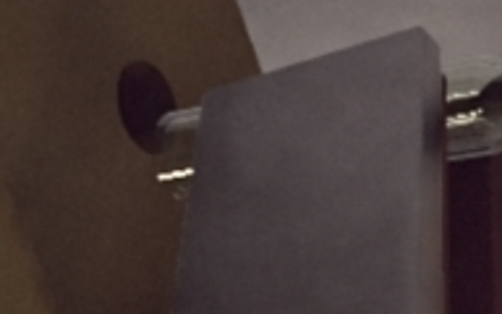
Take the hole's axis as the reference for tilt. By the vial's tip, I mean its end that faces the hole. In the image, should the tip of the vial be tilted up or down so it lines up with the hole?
down

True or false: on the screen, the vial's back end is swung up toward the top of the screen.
False

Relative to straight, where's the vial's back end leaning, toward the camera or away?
It's leaning toward the camera.

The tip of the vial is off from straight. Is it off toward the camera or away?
away

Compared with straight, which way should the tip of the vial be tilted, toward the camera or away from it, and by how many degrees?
Toward the camera, 1.8°

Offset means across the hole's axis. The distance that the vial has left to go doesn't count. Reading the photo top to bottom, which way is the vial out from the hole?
Toward the bottom

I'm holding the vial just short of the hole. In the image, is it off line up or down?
down
